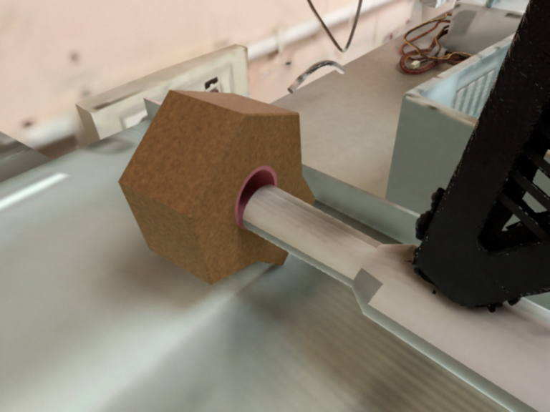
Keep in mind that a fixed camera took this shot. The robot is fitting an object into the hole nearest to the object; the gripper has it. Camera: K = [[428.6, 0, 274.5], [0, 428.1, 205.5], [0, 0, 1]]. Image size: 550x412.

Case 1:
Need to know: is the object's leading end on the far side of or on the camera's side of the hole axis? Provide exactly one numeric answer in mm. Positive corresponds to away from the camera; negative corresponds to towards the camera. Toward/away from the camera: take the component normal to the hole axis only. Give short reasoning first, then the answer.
Leading end at [259, 206], hole at [257, 197]
Gap along the axis ≈ 2.5 mm
Pushed straight in, it lands at [253, 203]
Its miss has a component of 0.7 px towards the camera
Scale that way ≈ 1.52 px/mm
Offset = 0.7 / 1.52 = 0.5 mm
=> -0.5
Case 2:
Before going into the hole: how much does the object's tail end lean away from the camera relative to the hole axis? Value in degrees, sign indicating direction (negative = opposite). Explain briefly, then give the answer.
If it were straight, the object would be seen about 62° from end-on
It's seen about 61° from end-on
Its tail end leans 62 - 61 = 1° towards the camera, so its leading end points away from the camera
=> -1
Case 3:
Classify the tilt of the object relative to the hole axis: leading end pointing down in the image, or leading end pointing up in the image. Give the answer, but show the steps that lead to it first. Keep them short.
Leading end at [259, 206]
50 mm back along its center line: [403, 288]
If it were straight, that would be at [411, 273]
The difference has a component of 17.4 px down in the image
At about 3.77 px/mm, that's 17.4 / 3.77 = 4.6 mm
Its tail end leans asin(4.6 / 50) = 5° that way, so its leading end points up in the image
=> Up
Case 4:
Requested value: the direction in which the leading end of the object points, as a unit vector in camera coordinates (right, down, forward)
[-0.77, -0.43, 0.46]
